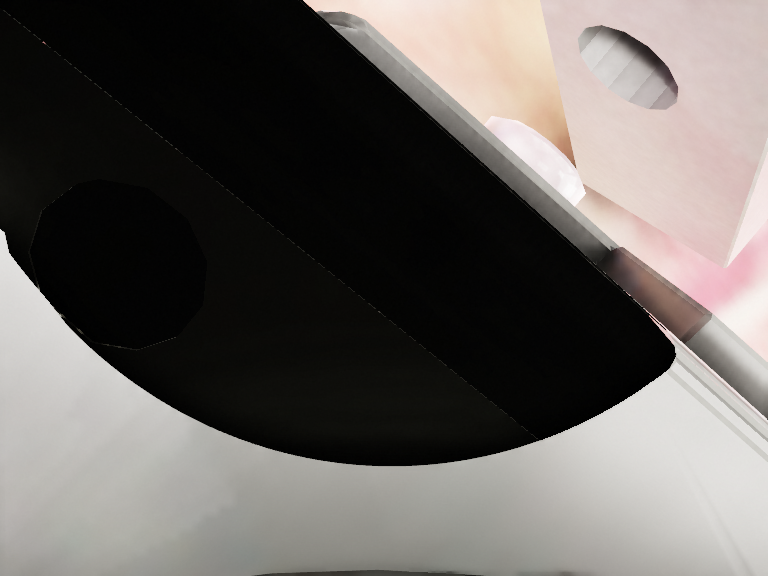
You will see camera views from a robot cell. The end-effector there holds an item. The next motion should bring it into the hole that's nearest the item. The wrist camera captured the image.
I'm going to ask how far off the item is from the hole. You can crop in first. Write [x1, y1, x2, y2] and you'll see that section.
[368, 0, 768, 400]
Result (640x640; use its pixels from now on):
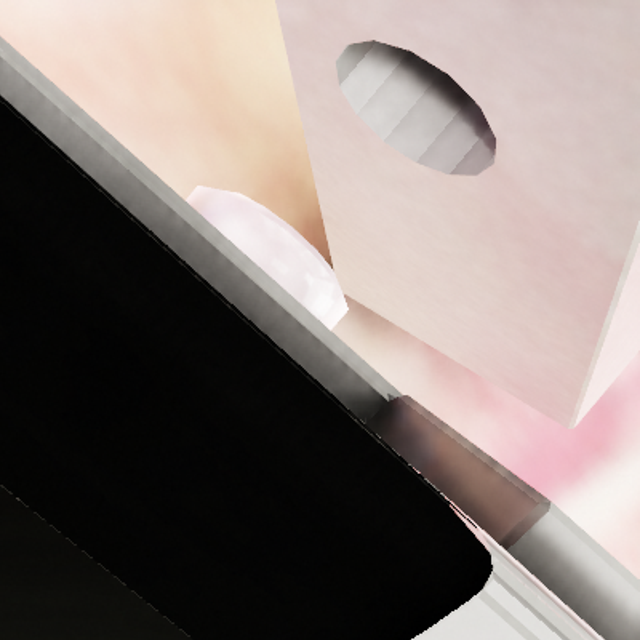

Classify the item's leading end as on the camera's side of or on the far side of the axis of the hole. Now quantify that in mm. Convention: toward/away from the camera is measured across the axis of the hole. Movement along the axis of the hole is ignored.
Camera's side, 12.9 mm

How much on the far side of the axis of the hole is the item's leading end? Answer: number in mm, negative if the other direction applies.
-12.9

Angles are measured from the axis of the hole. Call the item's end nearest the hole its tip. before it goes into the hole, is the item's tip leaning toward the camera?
yes

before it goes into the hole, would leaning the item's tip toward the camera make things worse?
yes
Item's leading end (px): (279, 239)
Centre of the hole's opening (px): (413, 111)
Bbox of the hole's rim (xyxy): [336, 40, 495, 175]
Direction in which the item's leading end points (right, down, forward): [0.64, -0.76, -0.09]
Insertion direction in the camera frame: [0.64, -0.77, -0.02]
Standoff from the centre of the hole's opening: 25.9 mm
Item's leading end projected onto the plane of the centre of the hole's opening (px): (434, 53)
